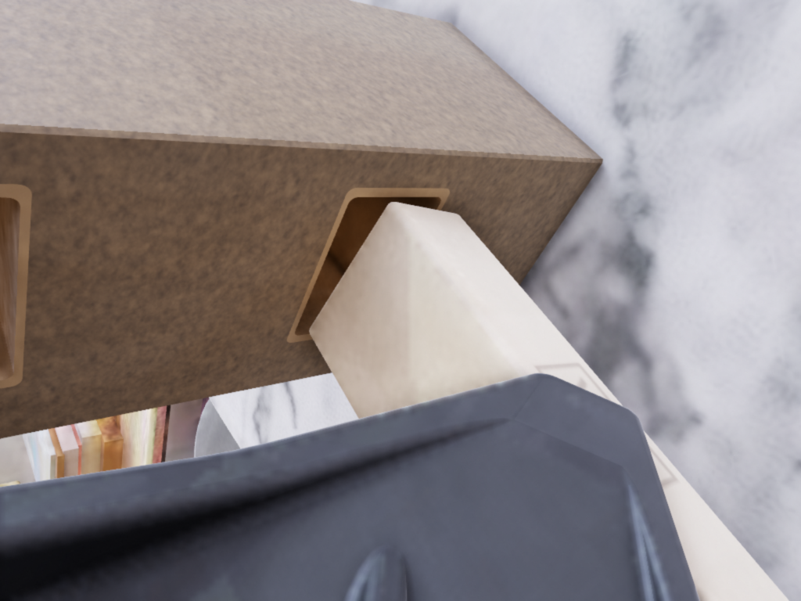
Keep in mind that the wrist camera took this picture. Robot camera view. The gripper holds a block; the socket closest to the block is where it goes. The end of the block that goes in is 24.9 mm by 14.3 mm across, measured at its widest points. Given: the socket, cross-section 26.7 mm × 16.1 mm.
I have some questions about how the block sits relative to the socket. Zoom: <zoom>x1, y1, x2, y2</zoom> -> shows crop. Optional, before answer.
<zoom>180, 110, 510, 440</zoom>
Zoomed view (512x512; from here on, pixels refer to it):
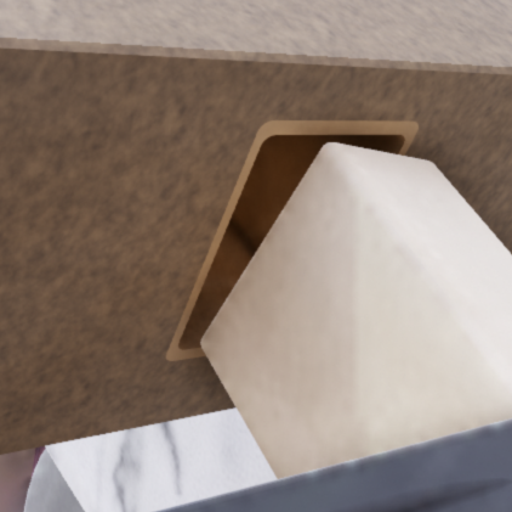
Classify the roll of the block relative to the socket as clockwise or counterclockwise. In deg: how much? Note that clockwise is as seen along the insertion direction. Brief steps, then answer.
Across its leading end, its midline runs from (251, 342) to (381, 147)
Matched to the socket, that would run from (268, 341) to (363, 145)
So it's rolled about 10° clockwise
=> 10° clockwise
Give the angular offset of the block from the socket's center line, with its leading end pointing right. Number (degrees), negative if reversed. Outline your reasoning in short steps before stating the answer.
Leading end at (312, 250)
20 mm back along its center line: (425, 410)
If it were straight, that would be at (425, 411)
The difference has a component of 0.0 px left
At about 11.86 px/mm, that's 0.0 / 11.86 = 0.0 mm
Its tail end leans asin(0.0 / 20) = 0° that way
=> 0
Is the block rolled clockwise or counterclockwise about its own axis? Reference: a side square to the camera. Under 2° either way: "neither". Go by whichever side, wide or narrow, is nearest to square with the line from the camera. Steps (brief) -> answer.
Across its leading end, its midline runs from (251, 342) to (381, 147)
Square to the camera, that would run from (205, 327) to (419, 174)
So it's rolled about 34° counterclockwise
=> counterclockwise
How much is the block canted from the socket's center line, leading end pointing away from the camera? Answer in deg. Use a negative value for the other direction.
+1
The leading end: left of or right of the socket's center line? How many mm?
1.6 mm right
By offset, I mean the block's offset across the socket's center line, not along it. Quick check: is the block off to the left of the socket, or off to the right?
It's off to the right.
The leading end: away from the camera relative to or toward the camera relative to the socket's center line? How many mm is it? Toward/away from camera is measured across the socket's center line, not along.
0.4 mm toward
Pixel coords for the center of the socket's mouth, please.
(288, 246)
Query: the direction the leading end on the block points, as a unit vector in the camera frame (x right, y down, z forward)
[-0.49, -0.69, 0.53]
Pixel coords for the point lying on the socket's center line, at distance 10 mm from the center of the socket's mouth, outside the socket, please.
(339, 320)
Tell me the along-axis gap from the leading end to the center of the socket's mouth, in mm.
2.3
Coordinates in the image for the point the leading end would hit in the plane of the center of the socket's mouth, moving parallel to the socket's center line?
(300, 234)
